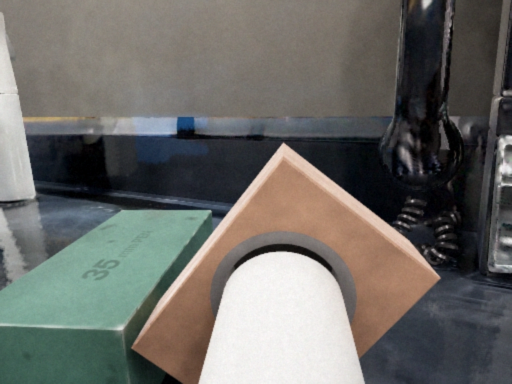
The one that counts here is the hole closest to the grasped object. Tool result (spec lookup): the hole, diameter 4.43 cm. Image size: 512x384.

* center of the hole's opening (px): (282, 300)
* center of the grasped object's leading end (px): (282, 304)
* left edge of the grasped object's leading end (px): (222, 303)
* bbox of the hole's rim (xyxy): [222, 244, 343, 352]
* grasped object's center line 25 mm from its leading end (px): (281, 352)
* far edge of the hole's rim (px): (281, 352)
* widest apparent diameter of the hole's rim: 121 px
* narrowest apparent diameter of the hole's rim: 108 px
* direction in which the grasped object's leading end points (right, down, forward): [0.07, -0.30, 0.95]
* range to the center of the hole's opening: 14.9 cm
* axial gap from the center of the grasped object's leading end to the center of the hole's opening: 0.002 m
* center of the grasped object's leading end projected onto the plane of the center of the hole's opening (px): (282, 301)

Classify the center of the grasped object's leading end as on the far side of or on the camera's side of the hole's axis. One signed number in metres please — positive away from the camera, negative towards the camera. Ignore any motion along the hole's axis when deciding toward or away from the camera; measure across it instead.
0.001

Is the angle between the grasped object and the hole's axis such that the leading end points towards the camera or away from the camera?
towards

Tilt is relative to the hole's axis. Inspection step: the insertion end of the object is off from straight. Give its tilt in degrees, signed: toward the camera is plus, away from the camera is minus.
3°
